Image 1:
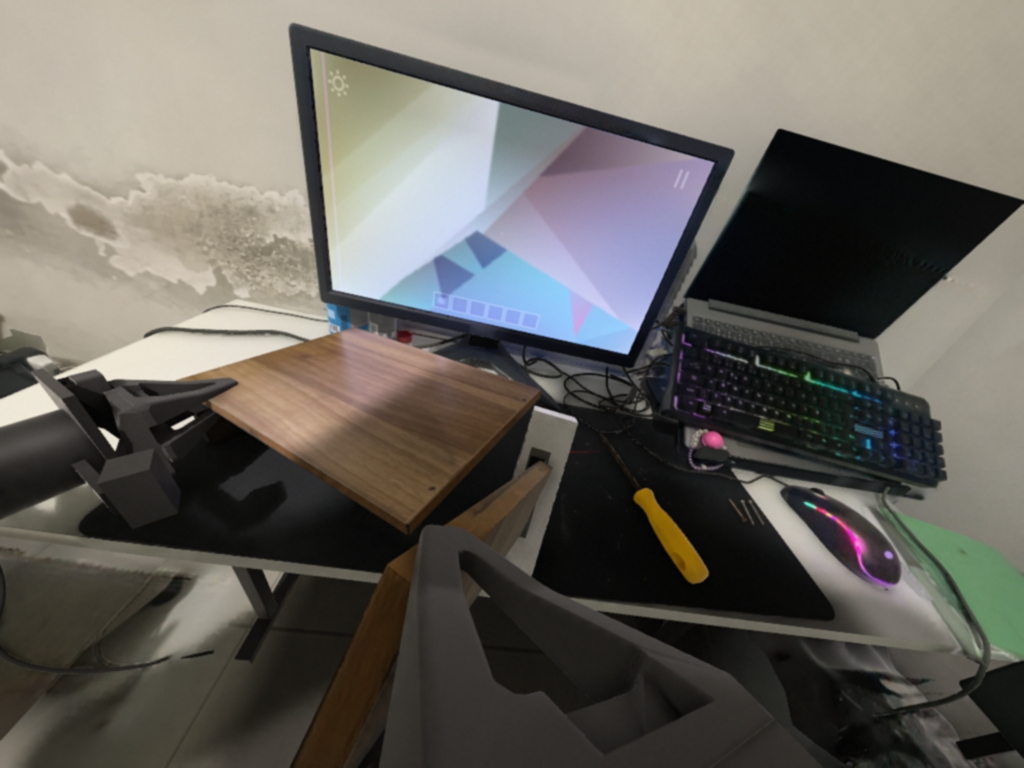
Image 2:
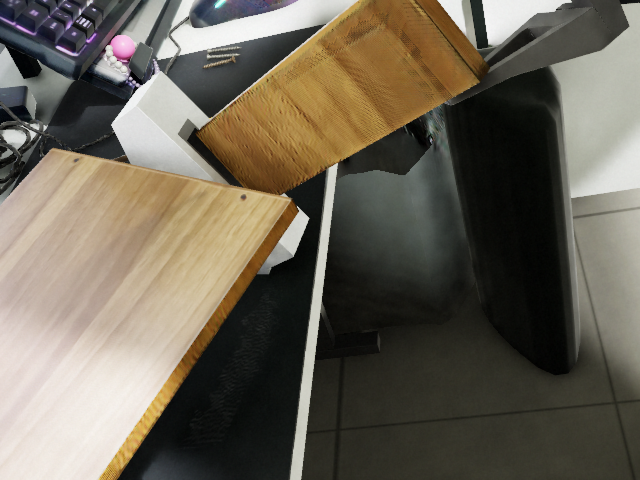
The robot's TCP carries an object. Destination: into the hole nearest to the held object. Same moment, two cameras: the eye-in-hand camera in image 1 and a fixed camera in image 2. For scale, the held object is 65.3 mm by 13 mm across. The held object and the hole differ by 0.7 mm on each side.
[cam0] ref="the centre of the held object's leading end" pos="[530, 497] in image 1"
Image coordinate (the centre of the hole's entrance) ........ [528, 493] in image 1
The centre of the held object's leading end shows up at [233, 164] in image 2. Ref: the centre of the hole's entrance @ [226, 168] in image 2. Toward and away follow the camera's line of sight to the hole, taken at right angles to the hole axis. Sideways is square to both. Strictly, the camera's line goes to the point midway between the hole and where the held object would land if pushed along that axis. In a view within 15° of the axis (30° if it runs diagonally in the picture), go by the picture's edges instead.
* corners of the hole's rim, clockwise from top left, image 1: [531, 455], [546, 460], [526, 530], [510, 525]
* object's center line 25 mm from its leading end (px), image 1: [523, 505]
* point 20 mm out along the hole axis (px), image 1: [527, 503]
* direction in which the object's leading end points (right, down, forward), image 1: [0.27, 0.10, 0.96]
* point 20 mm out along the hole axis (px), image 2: [246, 156]
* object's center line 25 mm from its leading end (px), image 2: [252, 152]
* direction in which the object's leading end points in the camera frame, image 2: [-0.56, 0.25, 0.79]
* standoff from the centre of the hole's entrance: 5.1 mm
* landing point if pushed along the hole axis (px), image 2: [228, 167]
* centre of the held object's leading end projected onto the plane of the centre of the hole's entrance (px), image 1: [530, 495]

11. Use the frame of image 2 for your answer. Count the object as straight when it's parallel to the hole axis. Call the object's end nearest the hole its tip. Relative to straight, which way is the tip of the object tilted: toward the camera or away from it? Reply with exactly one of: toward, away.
away

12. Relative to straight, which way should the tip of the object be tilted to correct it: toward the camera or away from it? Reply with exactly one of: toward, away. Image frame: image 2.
toward

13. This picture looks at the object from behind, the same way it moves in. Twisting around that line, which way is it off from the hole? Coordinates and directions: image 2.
Clockwise.

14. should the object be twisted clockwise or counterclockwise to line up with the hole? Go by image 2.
counterclockwise

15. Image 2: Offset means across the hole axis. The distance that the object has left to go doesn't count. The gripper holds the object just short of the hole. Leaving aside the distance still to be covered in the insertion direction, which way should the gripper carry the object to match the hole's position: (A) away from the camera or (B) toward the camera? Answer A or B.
B

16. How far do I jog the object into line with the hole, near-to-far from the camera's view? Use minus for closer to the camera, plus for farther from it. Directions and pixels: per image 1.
-1.4 mm

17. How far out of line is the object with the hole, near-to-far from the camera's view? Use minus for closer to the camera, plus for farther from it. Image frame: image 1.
+1.4 mm
